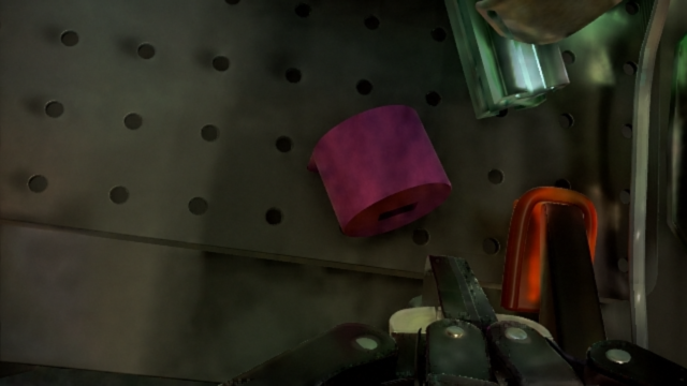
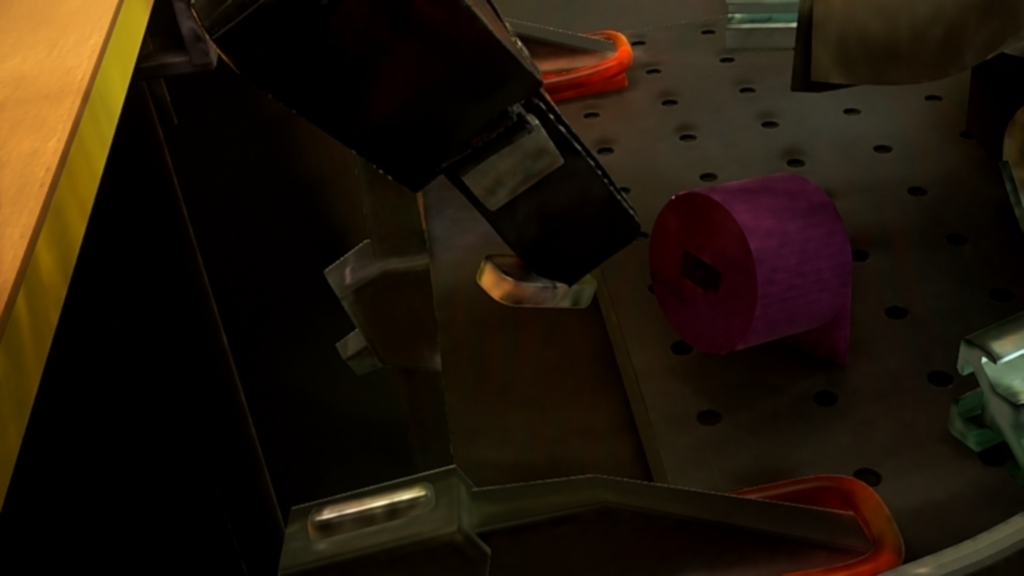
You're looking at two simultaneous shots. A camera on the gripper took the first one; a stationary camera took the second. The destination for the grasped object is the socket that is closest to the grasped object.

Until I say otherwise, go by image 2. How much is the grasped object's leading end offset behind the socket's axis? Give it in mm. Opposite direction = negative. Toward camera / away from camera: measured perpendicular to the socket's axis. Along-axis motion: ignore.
+3.9
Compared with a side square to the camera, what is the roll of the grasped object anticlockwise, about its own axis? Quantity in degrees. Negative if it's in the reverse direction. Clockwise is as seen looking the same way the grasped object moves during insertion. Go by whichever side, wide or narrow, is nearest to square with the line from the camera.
-30
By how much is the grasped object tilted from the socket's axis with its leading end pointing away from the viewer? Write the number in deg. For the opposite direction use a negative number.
+13
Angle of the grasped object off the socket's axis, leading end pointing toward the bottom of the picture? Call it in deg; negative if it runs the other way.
+11
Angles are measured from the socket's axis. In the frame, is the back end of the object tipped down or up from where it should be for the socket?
up
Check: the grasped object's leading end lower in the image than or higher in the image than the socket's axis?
Higher
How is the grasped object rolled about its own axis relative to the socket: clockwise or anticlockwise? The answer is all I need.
Clockwise
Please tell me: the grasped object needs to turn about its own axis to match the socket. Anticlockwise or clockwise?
Anticlockwise
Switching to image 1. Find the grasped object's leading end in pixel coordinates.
(418, 299)
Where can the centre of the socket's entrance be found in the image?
(397, 211)
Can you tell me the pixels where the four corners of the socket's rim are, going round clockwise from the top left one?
(380, 214), (419, 201), (415, 209), (377, 221)
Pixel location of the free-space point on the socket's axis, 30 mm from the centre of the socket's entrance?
(437, 303)
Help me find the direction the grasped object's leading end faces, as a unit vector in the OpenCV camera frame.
[-0.44, -0.70, 0.57]
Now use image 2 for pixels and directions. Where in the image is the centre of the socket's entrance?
(700, 273)
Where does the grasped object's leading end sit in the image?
(583, 283)
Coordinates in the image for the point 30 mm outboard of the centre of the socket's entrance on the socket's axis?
(586, 300)
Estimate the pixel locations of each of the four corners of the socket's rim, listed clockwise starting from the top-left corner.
(683, 247), (722, 272), (717, 299), (679, 274)
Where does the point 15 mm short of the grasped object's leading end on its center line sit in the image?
(529, 280)
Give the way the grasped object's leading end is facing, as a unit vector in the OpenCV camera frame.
[0.74, 0.03, 0.68]
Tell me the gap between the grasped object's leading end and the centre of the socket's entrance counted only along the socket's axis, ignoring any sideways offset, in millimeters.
27.2
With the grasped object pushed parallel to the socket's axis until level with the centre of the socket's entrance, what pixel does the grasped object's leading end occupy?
(685, 260)
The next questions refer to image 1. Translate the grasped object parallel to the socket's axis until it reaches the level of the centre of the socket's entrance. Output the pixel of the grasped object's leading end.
(382, 215)
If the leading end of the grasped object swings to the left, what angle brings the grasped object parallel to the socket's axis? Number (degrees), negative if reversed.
-9
